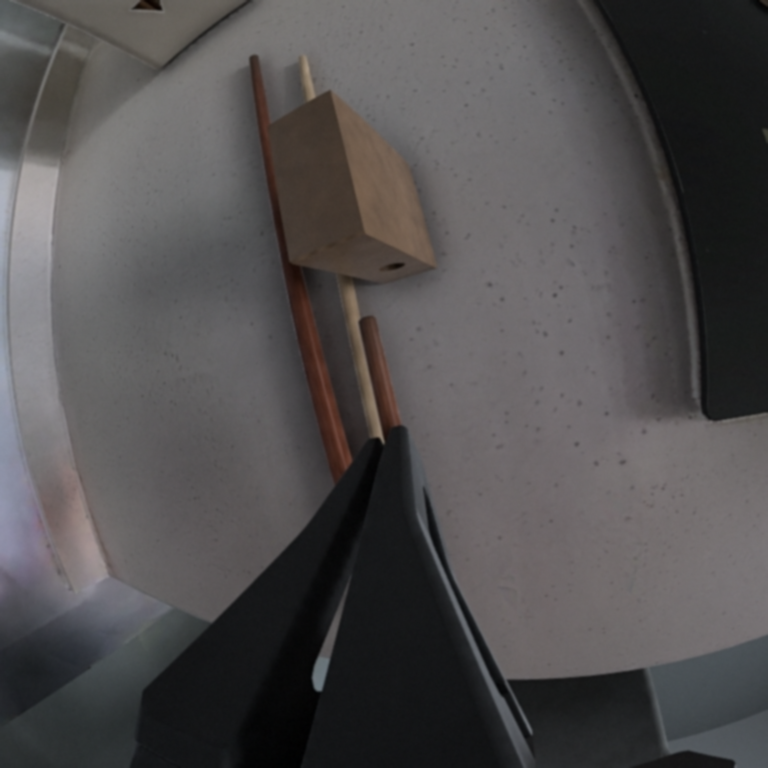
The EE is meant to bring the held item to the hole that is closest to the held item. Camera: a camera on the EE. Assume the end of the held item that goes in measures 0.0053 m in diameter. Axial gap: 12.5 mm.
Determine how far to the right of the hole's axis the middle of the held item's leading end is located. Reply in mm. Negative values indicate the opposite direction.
-9.5
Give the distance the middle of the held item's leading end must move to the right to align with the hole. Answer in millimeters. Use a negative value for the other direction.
9.5
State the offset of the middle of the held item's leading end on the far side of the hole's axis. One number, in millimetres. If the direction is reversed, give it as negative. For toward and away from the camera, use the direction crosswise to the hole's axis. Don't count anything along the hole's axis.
-5.3
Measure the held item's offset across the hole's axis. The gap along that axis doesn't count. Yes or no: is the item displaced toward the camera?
Yes
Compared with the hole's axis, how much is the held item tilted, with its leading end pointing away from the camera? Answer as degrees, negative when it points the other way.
0
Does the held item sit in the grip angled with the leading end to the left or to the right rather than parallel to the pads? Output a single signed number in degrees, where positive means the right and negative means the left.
1
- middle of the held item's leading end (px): (366, 317)
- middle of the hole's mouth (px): (392, 267)
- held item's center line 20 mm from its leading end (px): (383, 394)
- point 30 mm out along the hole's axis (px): (417, 375)
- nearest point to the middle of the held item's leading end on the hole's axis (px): (402, 311)
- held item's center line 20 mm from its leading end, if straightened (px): (383, 394)
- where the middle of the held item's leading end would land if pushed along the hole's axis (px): (355, 270)
